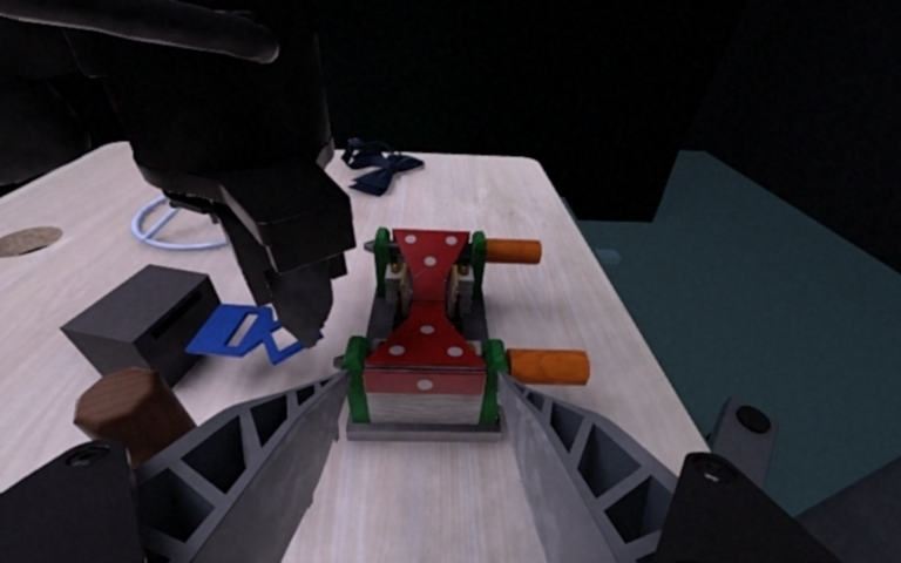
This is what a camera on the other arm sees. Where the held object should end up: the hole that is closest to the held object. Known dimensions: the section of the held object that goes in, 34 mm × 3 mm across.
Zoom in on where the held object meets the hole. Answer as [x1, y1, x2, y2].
[90, 150, 390, 450]
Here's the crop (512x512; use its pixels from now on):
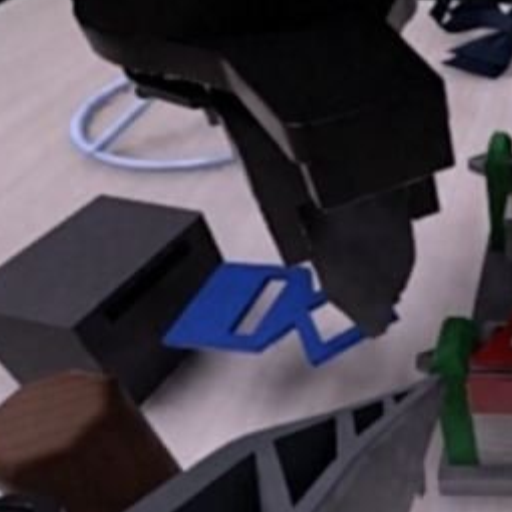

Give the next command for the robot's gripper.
Tilt the held object's tail end 5 degrees toward the bottom of the picture and 7 degrees further from the camera, pivoting on its leading end. Roll it 8 degrees clockwise, as seen from its tail end. Shift the held object 5 mm toward the top of the picture. Then guide it straight in.
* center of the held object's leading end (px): (196, 301)
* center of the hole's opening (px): (151, 278)
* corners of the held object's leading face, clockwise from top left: (222, 261), (227, 266), (166, 345), (161, 340)
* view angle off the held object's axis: 46 degrees

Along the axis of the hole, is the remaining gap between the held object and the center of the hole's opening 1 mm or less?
no
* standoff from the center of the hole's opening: 19 mm
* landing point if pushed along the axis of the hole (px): (146, 292)
